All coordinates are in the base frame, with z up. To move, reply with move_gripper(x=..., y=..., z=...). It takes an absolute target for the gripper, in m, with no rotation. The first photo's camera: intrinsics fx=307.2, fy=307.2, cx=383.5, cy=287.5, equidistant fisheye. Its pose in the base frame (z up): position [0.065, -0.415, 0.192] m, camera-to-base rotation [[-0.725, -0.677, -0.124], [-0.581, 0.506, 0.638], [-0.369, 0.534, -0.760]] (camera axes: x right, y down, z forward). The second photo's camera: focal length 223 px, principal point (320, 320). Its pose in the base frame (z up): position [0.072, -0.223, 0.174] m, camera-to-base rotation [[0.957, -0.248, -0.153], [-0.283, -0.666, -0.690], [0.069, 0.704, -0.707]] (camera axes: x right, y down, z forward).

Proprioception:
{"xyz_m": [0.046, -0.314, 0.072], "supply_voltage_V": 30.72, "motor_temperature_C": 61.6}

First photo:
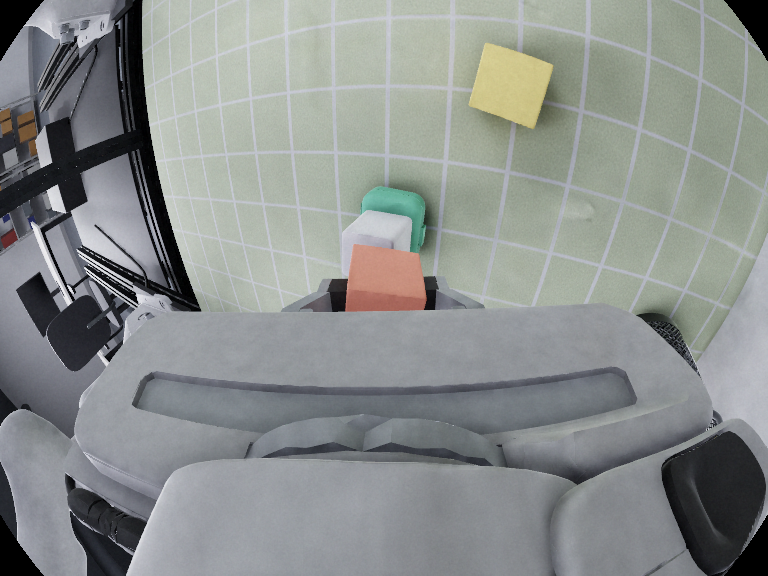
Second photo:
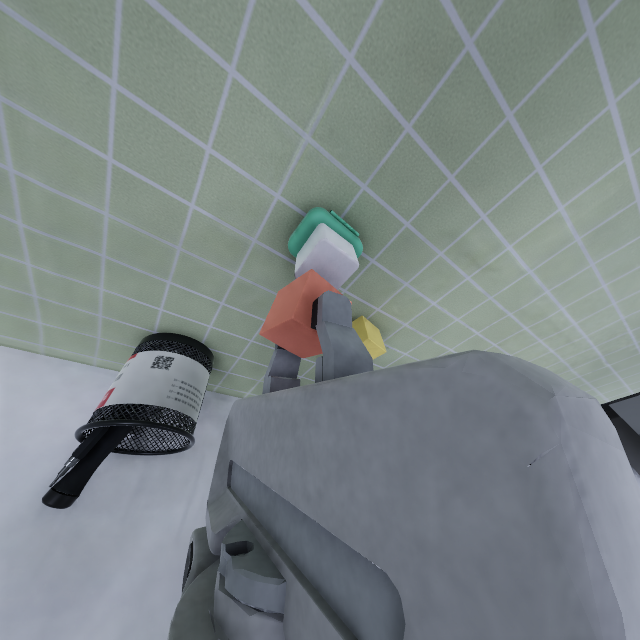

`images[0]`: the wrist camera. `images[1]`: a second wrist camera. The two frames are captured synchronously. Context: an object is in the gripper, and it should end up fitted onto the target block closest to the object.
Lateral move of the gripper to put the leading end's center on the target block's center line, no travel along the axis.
move_gripper(x=0.058, y=-0.305, z=0.072)
